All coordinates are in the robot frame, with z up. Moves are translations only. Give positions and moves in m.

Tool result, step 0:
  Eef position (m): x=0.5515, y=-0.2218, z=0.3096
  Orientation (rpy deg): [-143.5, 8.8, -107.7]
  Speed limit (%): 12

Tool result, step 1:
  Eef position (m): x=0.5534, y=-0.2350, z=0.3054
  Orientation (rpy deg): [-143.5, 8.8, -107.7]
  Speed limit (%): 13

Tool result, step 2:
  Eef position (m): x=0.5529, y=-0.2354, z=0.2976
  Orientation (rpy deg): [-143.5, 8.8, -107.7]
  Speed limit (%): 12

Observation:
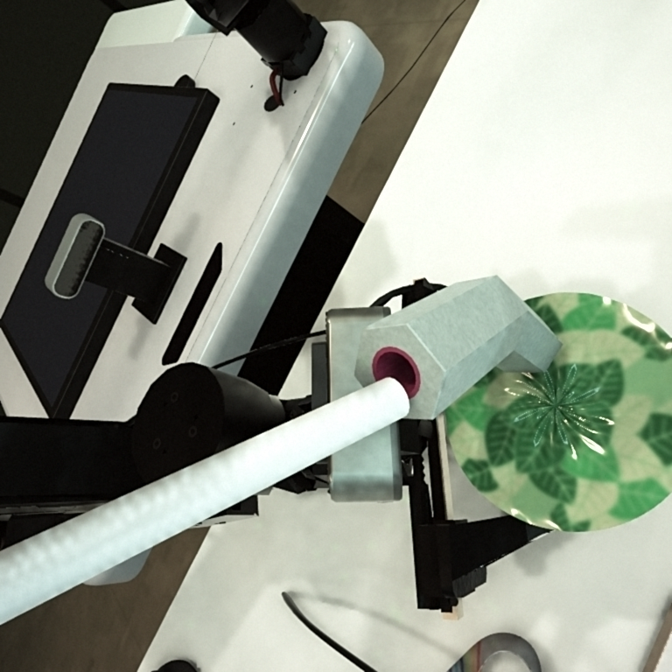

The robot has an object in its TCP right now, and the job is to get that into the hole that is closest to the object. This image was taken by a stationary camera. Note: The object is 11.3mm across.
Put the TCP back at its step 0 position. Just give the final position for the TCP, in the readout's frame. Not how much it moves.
x=0.5515, y=-0.2218, z=0.3096
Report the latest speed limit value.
12%
